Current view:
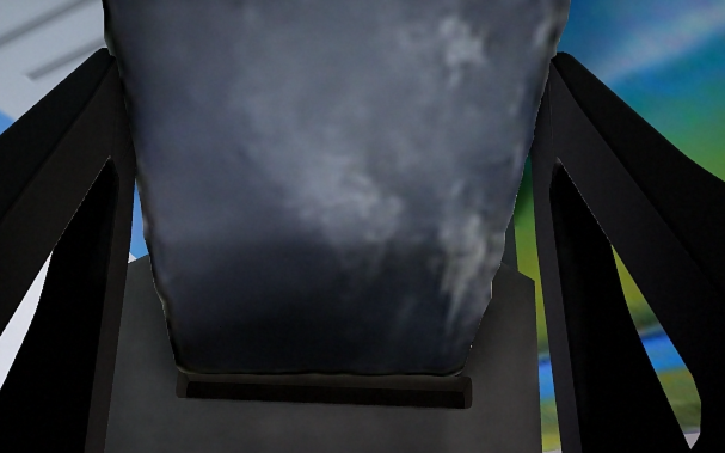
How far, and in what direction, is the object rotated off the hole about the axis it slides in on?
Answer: 3 degrees counterclockwise
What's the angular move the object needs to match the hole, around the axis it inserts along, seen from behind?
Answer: 3 degrees clockwise
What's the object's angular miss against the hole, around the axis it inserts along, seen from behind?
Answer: 3 degrees counterclockwise
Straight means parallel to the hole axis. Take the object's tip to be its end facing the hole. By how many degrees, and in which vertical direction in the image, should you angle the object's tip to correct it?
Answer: 20° up
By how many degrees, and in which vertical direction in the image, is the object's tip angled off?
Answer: 20° down
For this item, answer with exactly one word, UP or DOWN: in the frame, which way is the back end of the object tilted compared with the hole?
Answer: UP
